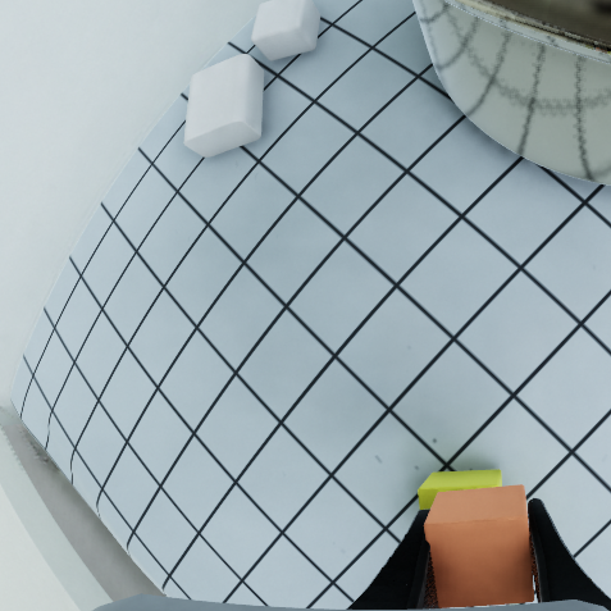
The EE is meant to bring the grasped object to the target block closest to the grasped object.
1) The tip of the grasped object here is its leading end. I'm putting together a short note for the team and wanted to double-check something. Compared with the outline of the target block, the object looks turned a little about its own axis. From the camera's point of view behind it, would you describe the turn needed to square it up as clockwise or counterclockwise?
Clockwise
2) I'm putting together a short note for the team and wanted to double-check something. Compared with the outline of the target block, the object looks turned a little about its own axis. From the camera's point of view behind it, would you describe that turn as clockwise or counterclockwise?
Counterclockwise
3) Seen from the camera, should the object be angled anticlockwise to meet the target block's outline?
No
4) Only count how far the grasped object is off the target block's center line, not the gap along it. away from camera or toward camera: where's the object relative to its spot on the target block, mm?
toward camera, 5.7 mm
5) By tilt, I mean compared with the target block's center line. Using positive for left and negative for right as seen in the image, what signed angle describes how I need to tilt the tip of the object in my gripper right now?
-3°
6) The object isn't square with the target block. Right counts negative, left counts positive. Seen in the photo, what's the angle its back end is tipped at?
-3°
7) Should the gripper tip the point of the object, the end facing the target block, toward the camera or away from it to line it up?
Away from it
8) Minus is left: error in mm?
9.6 mm
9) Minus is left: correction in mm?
-9.6 mm
